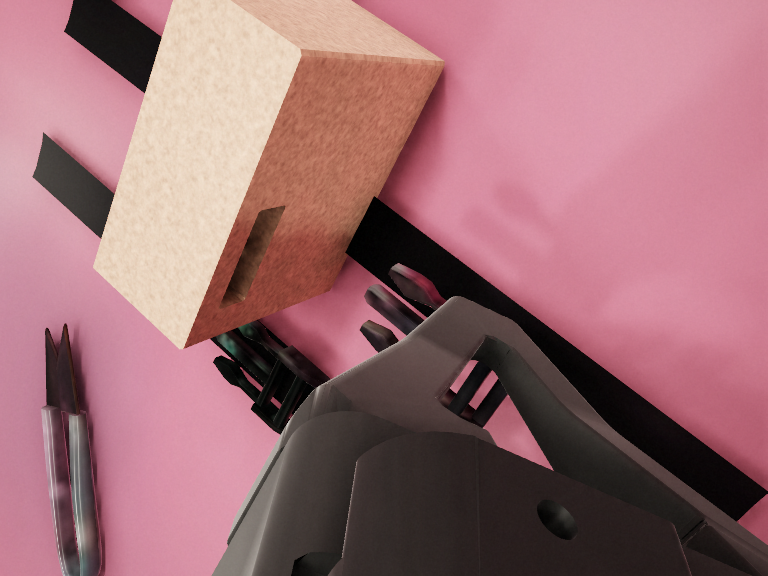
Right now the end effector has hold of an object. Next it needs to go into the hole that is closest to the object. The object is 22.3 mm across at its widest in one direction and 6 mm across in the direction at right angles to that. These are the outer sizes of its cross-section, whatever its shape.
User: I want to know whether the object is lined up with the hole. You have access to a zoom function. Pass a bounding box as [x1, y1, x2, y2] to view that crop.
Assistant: [140, 120, 560, 540]
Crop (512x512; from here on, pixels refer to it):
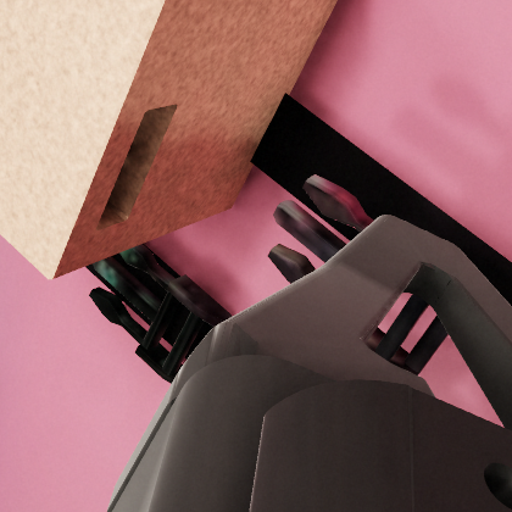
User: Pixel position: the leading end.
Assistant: (279, 207)
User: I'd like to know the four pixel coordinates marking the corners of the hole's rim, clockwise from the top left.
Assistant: (145, 110), (178, 103), (127, 219), (94, 231)
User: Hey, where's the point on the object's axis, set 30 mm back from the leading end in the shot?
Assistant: (415, 318)
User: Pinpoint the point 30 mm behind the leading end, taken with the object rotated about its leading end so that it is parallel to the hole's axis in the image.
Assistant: (415, 317)
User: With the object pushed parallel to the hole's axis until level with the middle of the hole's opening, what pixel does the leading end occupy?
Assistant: (205, 147)
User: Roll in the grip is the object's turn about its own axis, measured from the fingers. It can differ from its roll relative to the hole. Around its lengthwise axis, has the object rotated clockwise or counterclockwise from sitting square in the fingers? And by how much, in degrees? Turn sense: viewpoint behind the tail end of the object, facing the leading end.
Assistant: Counterclockwise, 6.6°
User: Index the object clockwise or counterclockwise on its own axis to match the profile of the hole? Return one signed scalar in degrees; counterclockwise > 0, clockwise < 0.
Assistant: -6.8
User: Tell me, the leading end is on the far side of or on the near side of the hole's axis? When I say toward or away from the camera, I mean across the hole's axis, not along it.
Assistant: Far side
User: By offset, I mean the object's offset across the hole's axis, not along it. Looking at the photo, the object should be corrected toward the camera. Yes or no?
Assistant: Yes
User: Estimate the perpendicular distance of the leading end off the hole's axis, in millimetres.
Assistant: 18.5 mm
